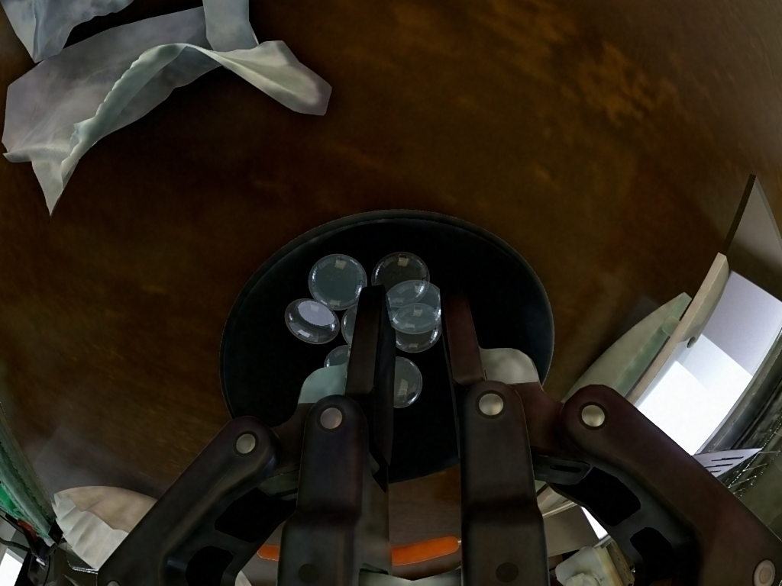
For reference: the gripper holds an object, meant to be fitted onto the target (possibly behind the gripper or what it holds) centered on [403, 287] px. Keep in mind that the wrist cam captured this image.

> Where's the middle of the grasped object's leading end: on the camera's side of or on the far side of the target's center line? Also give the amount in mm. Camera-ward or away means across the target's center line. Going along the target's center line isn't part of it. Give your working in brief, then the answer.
Leading end at (414, 300), target at (403, 287)
Gap along the axis ≈ 4.6 mm
Pushed straight on, it lands at (412, 293)
Its miss has a component of 9.2 px away from the camera
Scale that way ≈ 2.88 px/mm
Offset = 9.2 / 2.88 = 3.2 mm
So: Far side, 3.2 mm
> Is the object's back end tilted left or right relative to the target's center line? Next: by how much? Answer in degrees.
Left, 12°
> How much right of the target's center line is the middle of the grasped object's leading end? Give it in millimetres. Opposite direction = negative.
1.9
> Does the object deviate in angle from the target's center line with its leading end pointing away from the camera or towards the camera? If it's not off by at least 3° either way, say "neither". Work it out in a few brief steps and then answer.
If it were straight, the object would be seen about 28° from end-on
It's seen about 41° from end-on
Its back end leans 41 - 28 = 13° away from the camera, so its leading end points towards the camera
So: Towards
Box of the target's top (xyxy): [384, 269, 421, 303]
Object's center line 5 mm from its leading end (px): (414, 311)
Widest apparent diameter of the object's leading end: 59 px
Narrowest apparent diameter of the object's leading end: 45 px
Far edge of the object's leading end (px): (423, 320)
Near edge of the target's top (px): (397, 271)
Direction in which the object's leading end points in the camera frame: [0.03, -0.65, 0.76]
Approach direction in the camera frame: [-0.11, -0.42, 0.90]
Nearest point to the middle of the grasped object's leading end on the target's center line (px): (405, 293)
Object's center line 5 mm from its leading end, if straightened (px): (417, 307)
